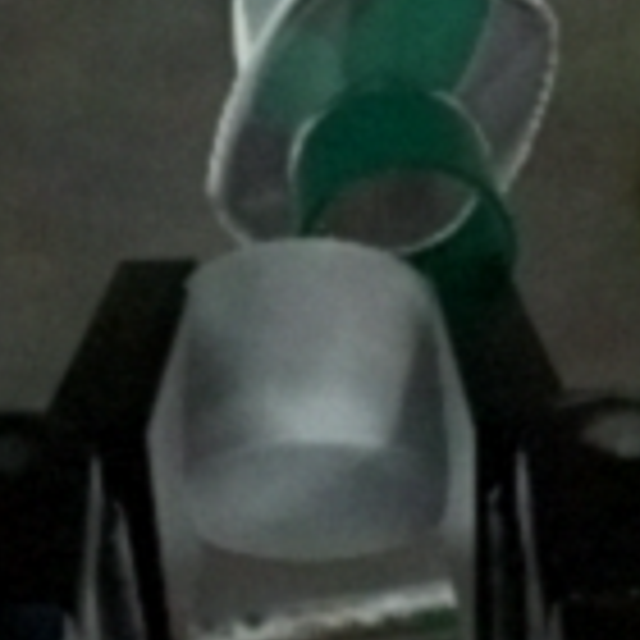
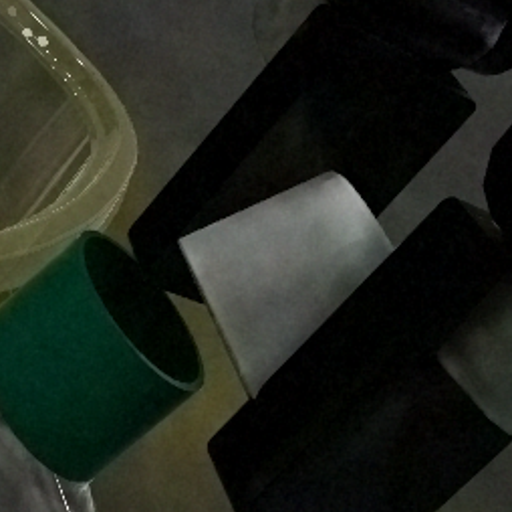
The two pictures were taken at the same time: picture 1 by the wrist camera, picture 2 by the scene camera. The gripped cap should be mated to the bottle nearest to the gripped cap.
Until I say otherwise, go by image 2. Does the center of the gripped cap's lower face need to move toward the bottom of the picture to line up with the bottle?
no
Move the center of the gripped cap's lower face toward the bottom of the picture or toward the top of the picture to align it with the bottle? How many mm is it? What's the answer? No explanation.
8 mm up
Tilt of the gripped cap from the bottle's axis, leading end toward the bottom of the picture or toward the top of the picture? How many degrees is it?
14 degrees up
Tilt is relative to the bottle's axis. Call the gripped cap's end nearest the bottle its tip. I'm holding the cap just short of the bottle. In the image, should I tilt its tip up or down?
Down
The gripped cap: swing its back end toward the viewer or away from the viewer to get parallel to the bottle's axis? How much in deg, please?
18 degrees toward
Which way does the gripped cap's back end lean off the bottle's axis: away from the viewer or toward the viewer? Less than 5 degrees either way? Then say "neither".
away
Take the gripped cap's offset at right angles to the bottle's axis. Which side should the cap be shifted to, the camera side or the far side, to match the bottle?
The far side, 4 mm.
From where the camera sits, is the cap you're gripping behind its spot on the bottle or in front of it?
In front
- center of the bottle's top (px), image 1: (406, 257)
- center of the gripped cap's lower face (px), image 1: (305, 316)
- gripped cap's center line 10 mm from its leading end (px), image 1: (309, 414)
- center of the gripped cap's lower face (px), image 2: (226, 347)
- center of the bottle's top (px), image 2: (141, 307)
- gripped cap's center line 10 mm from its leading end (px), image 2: (313, 307)
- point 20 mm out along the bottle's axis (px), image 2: (274, 192)
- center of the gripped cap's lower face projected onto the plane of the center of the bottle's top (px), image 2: (181, 385)
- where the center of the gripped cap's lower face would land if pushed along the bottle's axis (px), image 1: (303, 278)
